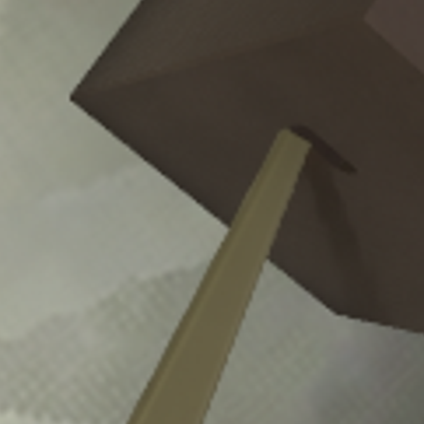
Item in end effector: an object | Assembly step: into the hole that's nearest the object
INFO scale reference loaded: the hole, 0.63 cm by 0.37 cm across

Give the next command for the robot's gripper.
Swing the object's back end 11° left, pivoting on its leading end. Roll it 5° clockwise, as seen from its back end. Shift the object 2.4 mm right and 1.5 mm farther from the camera. Then push it straight in.
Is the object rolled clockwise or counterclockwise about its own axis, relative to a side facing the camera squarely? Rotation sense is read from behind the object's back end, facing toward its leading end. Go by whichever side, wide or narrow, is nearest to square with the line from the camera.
clockwise
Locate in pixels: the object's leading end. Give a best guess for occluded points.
(295, 137)
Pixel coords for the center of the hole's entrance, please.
(323, 149)
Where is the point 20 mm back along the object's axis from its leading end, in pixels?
(191, 366)
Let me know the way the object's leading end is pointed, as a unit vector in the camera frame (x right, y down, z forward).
[0.41, -0.90, 0.11]
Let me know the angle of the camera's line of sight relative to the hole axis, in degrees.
75°
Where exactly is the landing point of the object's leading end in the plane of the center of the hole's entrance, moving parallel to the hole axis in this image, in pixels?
(302, 127)
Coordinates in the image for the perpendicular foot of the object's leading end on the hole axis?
(317, 158)
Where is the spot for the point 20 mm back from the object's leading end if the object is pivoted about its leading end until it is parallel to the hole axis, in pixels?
(148, 340)
